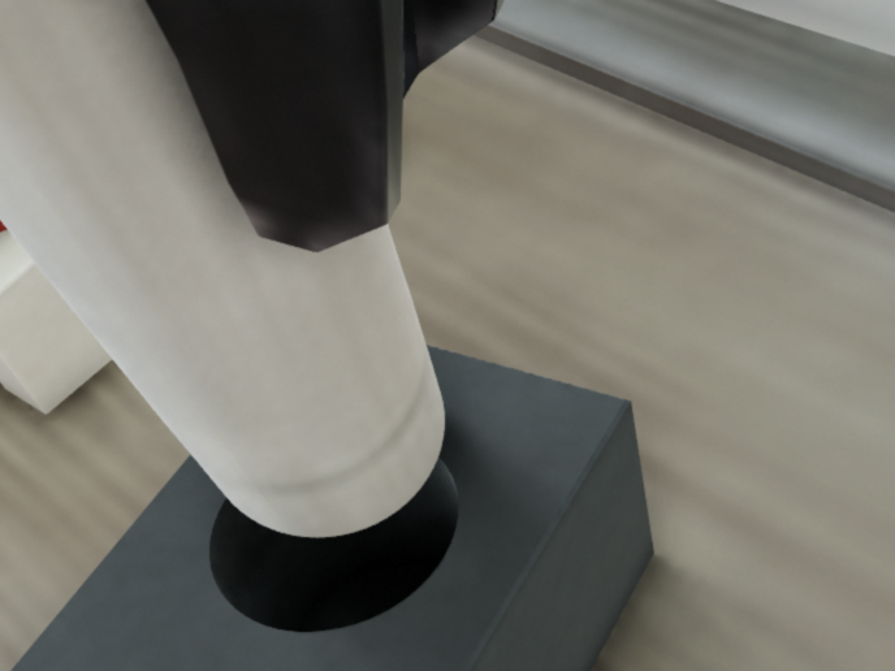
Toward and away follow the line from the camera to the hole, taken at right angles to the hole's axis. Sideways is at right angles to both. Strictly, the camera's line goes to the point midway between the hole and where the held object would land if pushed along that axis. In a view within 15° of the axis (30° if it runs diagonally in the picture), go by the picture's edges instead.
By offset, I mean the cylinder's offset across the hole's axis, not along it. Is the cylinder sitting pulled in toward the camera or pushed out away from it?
Pushed out away from the camera, 7.4 mm.
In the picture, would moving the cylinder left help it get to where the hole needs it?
Yes
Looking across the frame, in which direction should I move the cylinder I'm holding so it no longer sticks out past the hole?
To the left.
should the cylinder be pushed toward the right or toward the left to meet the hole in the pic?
toward the left
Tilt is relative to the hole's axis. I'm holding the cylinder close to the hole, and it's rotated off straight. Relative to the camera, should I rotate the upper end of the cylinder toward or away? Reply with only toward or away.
away
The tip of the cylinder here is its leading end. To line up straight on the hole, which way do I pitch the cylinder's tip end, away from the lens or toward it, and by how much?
Toward the lens, 17°
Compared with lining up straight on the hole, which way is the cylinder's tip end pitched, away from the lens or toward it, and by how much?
Away from the lens, 17°
